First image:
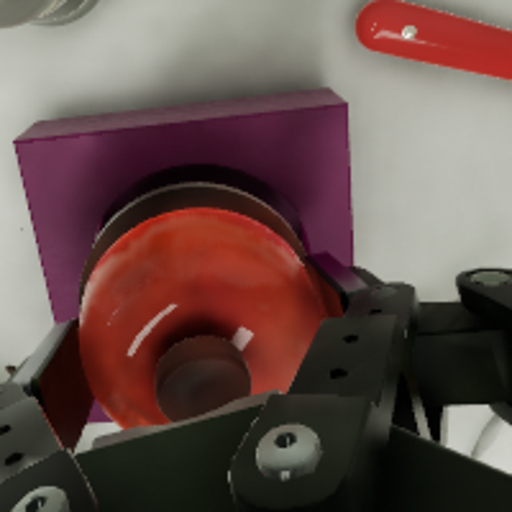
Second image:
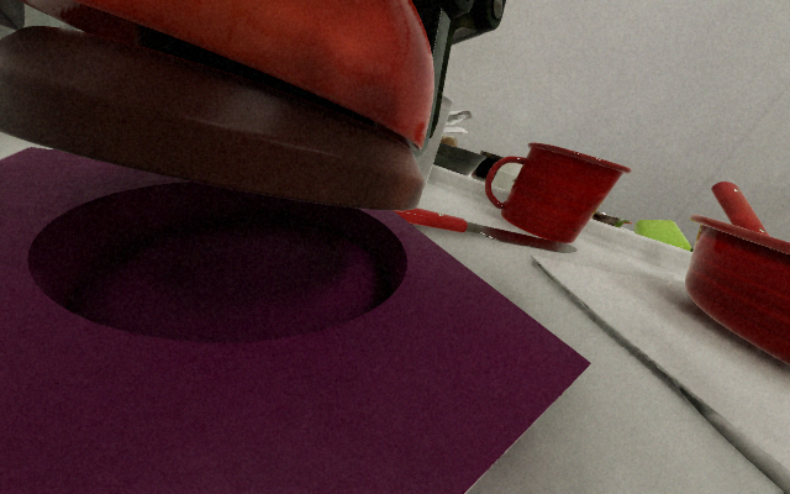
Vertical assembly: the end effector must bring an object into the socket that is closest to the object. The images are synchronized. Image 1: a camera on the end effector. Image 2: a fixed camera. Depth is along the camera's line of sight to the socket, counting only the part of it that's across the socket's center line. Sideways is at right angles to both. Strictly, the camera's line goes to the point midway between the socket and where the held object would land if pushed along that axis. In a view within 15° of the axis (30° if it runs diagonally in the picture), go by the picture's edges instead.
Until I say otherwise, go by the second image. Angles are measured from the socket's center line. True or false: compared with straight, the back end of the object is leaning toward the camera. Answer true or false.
false
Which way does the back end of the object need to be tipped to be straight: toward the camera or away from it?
The back end needs to be tipped toward the camera.
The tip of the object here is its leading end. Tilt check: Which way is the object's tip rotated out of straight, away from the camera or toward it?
The tip is rotated 9° toward the camera.
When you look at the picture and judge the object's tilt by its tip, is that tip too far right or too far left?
The tip is too far left.
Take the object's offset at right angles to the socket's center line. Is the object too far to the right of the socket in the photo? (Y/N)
N
